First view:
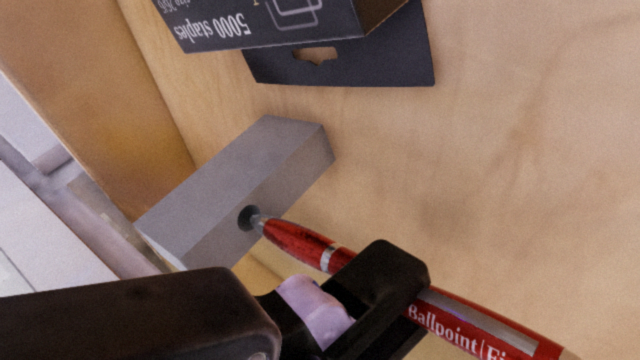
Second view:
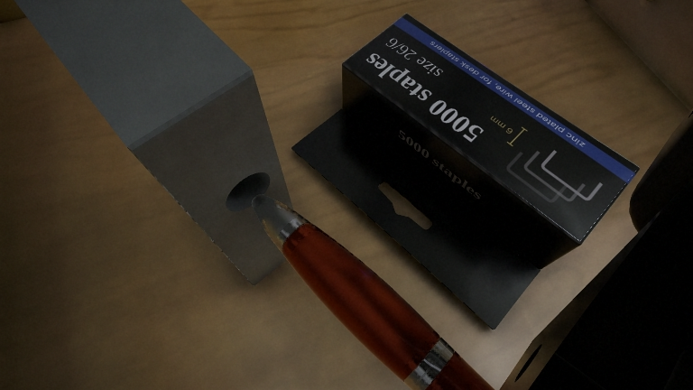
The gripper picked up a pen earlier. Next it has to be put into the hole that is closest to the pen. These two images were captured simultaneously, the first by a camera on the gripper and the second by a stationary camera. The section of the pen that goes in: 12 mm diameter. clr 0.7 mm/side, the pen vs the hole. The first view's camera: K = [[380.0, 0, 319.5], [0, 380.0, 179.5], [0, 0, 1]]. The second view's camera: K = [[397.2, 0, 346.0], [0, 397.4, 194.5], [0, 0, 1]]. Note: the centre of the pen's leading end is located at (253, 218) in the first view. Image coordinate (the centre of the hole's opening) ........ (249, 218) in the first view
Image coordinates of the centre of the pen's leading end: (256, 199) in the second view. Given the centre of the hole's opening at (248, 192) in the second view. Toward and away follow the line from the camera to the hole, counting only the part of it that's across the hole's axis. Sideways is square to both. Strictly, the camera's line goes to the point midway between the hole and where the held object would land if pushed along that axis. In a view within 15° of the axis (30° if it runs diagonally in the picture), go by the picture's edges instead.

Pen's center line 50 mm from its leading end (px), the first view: (326, 255)
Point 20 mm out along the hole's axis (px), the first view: (276, 231)
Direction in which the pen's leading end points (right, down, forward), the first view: [-0.67, -0.20, 0.71]
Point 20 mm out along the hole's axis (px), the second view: (298, 249)
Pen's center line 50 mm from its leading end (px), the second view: (411, 348)
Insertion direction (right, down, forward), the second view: [-0.67, -0.67, 0.33]
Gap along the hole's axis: 3 mm
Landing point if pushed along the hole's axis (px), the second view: (250, 192)
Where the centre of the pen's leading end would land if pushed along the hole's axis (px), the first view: (249, 217)

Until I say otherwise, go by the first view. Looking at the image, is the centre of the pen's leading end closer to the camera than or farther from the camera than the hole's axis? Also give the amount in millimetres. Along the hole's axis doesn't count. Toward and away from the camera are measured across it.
0 mm

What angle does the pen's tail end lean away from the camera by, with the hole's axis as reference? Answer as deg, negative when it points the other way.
-5

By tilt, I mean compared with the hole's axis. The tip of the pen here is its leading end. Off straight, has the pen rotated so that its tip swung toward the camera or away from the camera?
Away from the camera

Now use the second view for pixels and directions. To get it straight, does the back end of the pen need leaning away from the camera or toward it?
Away from the camera

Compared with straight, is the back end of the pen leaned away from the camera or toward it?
Toward the camera
